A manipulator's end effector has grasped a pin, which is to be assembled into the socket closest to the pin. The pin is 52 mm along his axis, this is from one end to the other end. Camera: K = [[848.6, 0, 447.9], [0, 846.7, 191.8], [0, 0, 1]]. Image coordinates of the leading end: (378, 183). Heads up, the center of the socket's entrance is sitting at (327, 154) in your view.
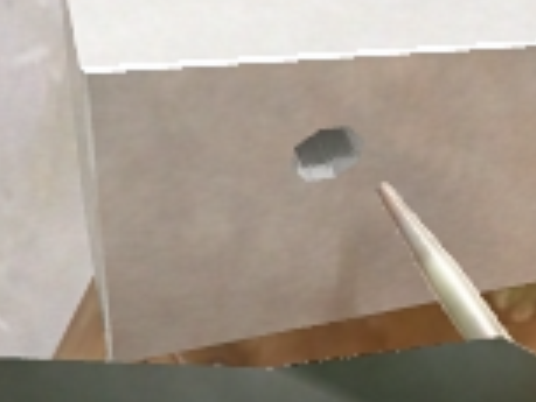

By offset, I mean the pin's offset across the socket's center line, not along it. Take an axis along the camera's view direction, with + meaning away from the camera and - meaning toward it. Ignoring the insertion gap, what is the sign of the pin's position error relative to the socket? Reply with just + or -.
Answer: +

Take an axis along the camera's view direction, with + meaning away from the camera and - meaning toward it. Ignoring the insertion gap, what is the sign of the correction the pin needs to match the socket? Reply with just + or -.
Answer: -

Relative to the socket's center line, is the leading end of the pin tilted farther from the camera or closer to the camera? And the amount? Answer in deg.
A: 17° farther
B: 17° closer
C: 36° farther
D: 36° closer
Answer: B

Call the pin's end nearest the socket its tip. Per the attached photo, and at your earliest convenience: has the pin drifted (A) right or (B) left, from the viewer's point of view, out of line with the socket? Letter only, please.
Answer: A

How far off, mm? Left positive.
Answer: -4.4 mm

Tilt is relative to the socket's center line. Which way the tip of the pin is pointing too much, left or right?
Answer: It points too much to the left.

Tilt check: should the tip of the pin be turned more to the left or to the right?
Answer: right

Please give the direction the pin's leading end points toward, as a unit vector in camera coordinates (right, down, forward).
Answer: [-0.56, -0.77, 0.31]

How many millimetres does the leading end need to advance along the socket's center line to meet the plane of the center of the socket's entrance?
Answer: 4.3 mm

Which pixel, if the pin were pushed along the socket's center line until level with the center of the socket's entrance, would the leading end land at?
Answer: (368, 160)

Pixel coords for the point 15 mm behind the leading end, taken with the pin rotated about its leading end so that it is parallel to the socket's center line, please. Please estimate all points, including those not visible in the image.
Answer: (420, 274)
